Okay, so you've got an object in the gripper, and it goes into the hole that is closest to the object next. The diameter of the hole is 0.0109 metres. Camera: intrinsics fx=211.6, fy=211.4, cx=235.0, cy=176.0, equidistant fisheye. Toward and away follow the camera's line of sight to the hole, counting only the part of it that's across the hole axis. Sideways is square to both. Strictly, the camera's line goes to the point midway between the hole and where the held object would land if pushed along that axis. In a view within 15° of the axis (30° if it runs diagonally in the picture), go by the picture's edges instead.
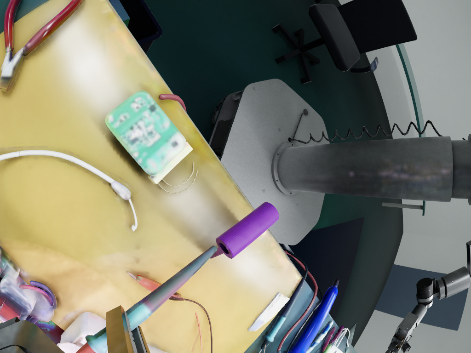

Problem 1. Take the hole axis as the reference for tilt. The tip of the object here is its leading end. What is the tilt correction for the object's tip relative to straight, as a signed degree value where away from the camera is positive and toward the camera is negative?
-14°
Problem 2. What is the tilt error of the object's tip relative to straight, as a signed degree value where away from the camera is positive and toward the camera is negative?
+14°
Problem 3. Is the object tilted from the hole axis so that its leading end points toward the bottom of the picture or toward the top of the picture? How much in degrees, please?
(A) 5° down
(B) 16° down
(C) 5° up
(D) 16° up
C
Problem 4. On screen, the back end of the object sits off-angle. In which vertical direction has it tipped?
Down
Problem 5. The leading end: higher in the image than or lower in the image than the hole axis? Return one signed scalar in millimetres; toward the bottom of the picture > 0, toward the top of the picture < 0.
-4.7
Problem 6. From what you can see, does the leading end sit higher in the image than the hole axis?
yes
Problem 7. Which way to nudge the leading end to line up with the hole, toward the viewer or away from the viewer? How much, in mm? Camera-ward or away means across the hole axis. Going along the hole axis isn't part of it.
Unclear from this view: probably between 10.0 mm toward and 2.0 mm away. A closer look or another angle would help.
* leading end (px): [214, 248]
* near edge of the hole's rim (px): [225, 247]
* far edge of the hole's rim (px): [222, 249]
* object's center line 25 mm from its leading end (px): [192, 267]
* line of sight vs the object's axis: 62°
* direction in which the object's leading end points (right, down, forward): [0.59, -0.40, 0.71]
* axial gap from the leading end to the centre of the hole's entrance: 4.1 mm
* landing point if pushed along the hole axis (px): [218, 245]
